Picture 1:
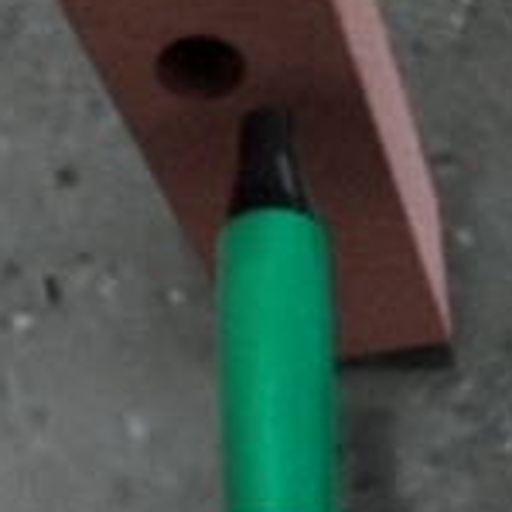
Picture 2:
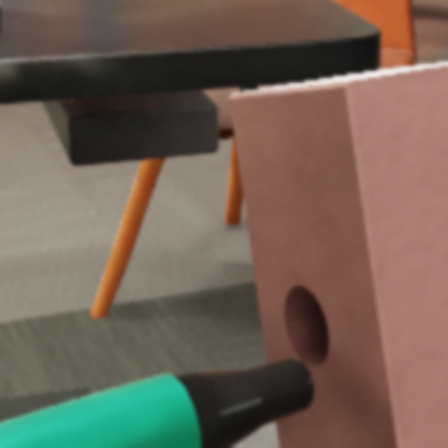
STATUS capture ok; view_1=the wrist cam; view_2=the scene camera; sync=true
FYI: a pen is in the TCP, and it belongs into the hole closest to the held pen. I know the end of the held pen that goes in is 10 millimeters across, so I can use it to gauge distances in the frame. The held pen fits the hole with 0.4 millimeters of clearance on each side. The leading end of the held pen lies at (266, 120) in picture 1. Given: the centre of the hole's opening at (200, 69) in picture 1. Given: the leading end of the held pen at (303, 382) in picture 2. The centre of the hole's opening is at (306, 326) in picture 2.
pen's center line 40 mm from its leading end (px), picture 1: (275, 422)
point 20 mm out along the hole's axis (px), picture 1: (197, 202)
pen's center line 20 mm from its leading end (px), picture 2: (158, 428)
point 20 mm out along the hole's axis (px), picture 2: (168, 364)
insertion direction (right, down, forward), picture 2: [0.84, -0.11, 0.53]
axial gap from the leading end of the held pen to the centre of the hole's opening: 5.4 mm
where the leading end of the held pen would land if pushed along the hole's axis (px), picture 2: (339, 371)
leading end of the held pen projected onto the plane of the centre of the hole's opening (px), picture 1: (266, 86)
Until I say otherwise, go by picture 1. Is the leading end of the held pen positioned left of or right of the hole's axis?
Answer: right
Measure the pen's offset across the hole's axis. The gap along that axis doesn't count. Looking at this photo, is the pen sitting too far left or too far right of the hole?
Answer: It's sitting too far right.
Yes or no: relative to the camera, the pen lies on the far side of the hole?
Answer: Yes
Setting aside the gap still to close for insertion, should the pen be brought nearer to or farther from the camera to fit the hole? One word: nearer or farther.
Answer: nearer
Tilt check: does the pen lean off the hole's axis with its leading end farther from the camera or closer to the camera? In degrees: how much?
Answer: closer, 1°
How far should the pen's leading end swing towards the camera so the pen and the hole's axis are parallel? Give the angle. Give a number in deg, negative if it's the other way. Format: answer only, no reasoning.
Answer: -1
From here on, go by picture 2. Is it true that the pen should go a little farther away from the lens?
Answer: Yes
